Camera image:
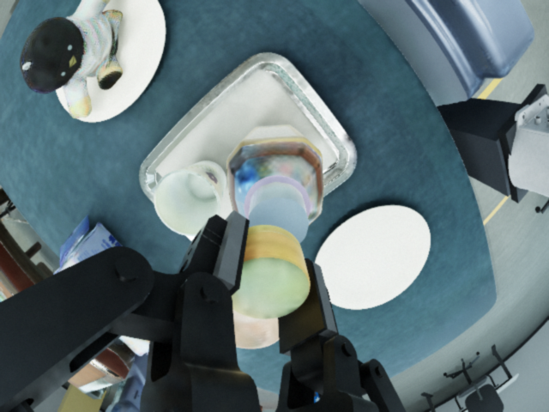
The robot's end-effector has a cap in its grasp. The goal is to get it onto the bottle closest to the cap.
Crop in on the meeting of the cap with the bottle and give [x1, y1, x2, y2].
[160, 150, 340, 330]
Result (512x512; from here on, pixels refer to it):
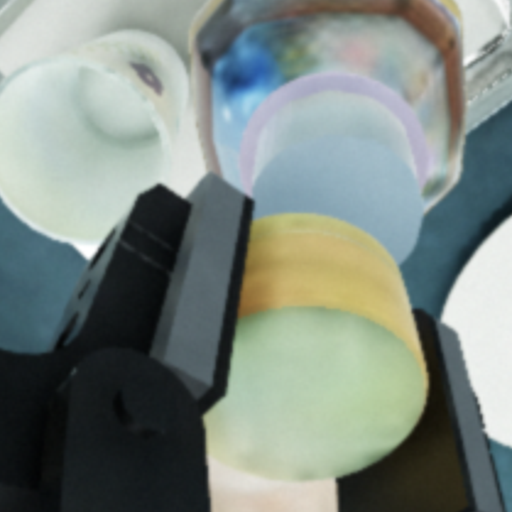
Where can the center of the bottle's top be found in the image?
(336, 216)
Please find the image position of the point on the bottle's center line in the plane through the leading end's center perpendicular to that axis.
(338, 252)
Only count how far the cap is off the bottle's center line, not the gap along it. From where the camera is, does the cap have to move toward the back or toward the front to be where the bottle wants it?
front
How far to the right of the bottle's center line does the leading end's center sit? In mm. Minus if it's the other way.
-6.0
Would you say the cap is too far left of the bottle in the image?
Yes
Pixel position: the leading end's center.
(296, 307)
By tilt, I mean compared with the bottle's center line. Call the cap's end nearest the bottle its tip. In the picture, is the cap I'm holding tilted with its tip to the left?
Yes
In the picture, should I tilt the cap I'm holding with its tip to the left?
No
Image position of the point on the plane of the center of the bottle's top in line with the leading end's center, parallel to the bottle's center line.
(297, 269)
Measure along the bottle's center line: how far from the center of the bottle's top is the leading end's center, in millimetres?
10.3 mm
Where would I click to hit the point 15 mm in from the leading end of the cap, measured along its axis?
(299, 376)
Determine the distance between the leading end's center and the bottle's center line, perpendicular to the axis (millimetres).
11.3 mm
